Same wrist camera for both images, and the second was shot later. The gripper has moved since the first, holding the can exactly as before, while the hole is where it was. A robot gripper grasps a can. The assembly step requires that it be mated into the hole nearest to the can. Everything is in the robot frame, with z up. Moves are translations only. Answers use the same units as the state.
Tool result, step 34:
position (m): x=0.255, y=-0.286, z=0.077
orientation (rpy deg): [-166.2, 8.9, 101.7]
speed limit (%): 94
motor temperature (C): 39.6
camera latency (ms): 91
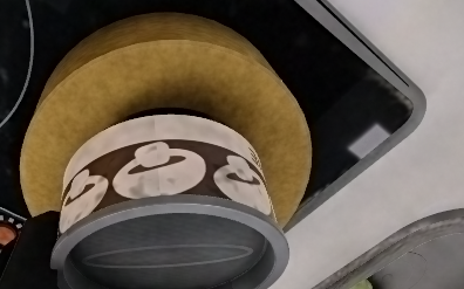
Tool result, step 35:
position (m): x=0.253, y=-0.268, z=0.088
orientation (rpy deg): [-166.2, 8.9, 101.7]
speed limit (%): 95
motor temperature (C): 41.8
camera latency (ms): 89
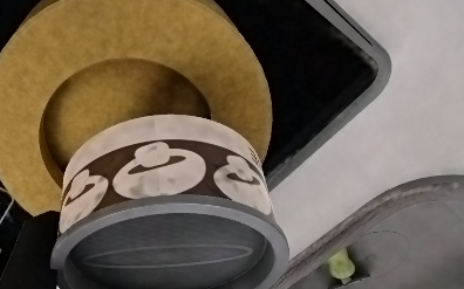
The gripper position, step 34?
x=0.255, y=-0.286, z=0.077
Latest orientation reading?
[-166.2, 8.9, 101.7]
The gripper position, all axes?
x=0.253, y=-0.268, z=0.088
